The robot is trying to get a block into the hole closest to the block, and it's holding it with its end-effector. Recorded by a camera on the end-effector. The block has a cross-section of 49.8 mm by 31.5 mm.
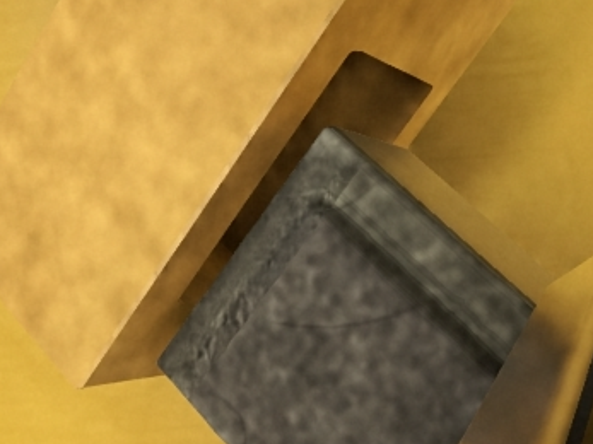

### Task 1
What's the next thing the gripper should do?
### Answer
Move the block 11 mm up in the image and 3 mm away from the camera. Then slide it straight in.
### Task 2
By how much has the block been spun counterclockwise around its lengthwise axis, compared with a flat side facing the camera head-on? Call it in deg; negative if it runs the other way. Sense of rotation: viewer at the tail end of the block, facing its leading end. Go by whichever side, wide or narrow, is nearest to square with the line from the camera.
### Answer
20
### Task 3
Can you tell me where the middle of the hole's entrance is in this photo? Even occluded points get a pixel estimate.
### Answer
(309, 191)
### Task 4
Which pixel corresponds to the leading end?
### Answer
(281, 250)
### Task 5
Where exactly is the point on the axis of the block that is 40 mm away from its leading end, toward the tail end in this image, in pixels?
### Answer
(448, 415)
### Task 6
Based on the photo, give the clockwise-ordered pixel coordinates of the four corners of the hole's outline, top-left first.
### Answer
(353, 46), (434, 86), (277, 300), (174, 305)
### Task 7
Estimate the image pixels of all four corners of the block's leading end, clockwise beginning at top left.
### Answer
(323, 120), (405, 145), (250, 350), (148, 364)
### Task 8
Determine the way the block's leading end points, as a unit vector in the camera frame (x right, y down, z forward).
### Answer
[-0.67, -0.66, 0.34]
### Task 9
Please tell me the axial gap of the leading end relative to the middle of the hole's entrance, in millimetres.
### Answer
5 mm
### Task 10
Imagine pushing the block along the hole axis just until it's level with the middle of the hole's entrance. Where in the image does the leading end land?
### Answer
(261, 231)
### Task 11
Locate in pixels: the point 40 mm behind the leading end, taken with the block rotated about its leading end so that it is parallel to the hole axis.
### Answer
(449, 413)
